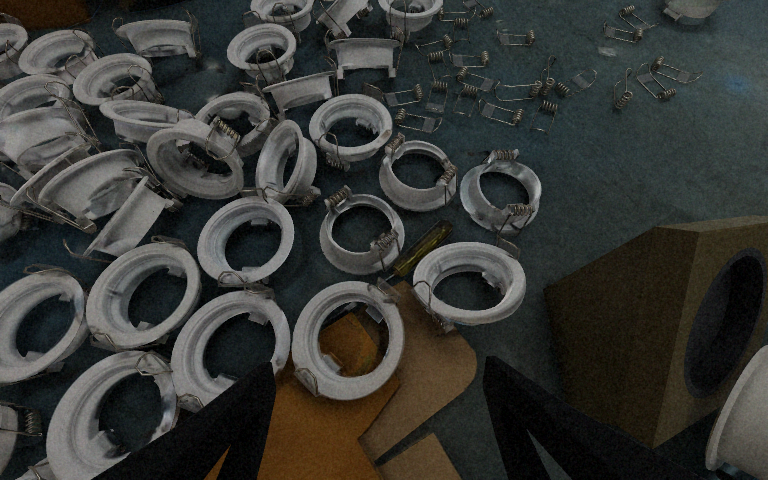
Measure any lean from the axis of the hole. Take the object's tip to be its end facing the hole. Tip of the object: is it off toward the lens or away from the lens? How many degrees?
Toward the lens, 4°
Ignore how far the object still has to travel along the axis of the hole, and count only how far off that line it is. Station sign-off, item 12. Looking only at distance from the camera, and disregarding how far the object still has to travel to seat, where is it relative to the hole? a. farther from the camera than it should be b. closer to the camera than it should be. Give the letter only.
a
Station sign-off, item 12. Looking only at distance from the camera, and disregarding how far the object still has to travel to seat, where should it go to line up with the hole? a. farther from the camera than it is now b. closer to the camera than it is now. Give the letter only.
b
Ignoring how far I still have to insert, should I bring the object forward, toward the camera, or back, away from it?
I should bring it forward.
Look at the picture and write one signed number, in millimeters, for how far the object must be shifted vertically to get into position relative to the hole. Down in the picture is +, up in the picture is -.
-32.5 mm
